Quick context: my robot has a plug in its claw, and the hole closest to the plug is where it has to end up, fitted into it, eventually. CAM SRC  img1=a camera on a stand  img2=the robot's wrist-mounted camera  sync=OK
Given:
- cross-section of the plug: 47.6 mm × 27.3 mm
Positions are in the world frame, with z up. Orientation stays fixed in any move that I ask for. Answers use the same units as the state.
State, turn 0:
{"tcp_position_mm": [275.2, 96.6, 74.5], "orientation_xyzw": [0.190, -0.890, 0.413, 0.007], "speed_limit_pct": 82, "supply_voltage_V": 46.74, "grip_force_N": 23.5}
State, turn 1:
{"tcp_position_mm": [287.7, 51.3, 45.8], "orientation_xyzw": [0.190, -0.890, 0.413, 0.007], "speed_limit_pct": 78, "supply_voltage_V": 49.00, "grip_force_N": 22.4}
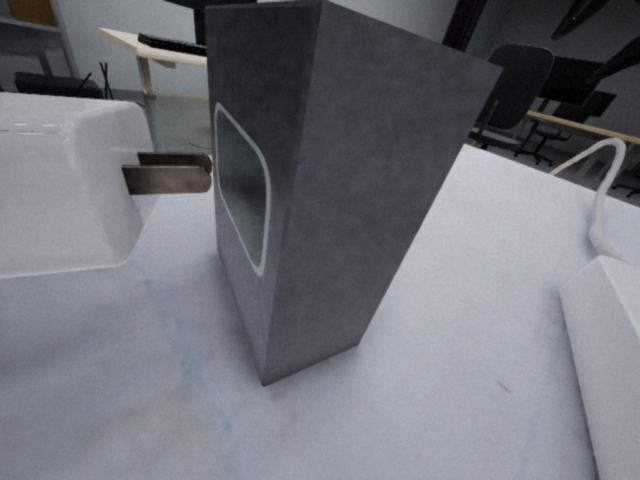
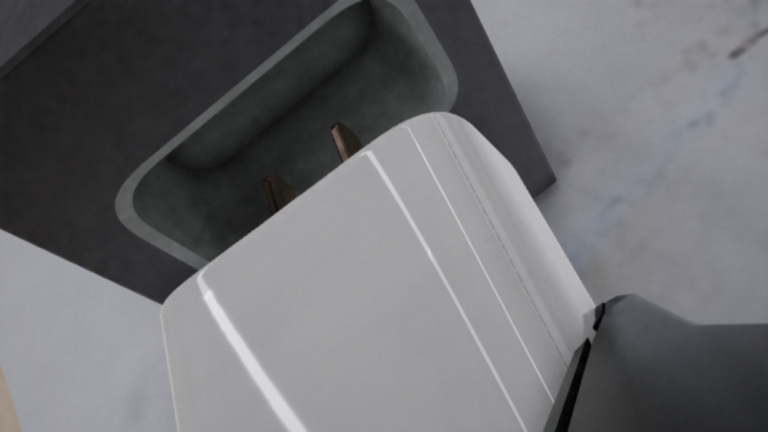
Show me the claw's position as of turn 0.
[275.2, 96.6, 74.5]

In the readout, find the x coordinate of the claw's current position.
287.7 mm
